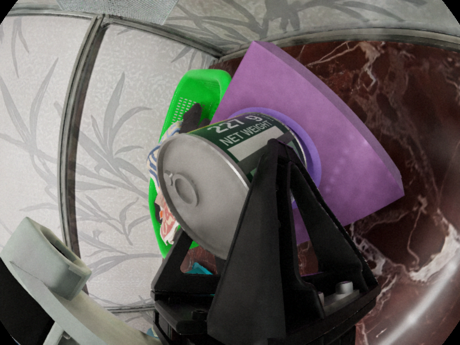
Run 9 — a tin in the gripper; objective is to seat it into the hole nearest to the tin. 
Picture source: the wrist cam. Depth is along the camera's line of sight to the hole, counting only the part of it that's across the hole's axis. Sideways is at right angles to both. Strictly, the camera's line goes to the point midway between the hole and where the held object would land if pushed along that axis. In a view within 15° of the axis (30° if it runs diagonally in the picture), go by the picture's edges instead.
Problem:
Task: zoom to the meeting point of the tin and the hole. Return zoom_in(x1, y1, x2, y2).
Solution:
zoom_in(120, 90, 320, 290)
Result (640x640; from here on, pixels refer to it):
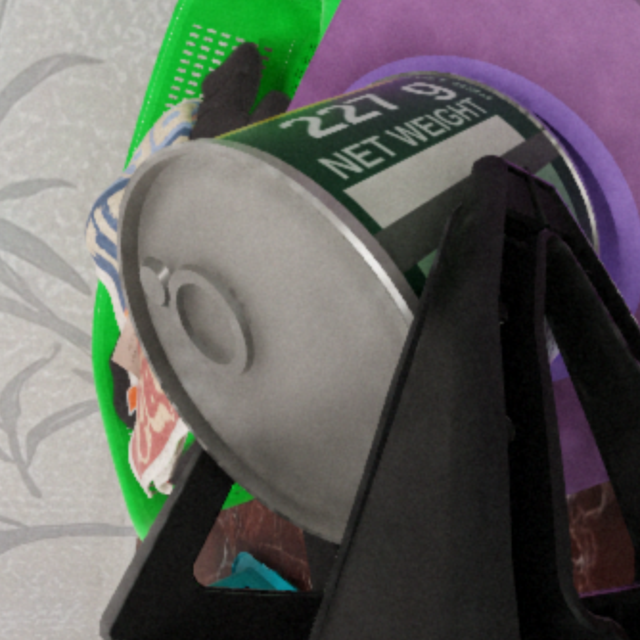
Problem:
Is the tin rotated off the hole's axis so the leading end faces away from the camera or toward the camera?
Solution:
Away
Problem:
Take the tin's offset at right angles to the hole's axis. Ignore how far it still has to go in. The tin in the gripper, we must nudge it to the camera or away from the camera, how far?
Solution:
Away from the camera, 5.1 mm.
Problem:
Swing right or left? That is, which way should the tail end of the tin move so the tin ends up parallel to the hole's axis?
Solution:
Right
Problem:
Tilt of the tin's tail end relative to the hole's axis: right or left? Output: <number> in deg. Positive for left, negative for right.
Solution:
5.5
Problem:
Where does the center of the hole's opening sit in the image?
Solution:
(460, 239)
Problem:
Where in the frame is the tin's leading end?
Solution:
(442, 234)
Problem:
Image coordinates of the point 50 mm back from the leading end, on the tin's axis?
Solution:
(290, 343)
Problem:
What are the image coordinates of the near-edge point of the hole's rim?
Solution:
(562, 135)
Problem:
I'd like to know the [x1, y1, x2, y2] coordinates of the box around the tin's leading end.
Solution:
[317, 70, 601, 375]
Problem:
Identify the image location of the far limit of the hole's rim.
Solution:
(387, 312)
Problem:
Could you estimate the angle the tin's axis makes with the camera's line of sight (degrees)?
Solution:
38.6 deg
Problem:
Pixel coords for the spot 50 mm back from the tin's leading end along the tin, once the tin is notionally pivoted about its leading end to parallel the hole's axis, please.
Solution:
(302, 372)
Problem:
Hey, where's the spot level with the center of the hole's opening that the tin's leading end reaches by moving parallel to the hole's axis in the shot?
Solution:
(459, 217)
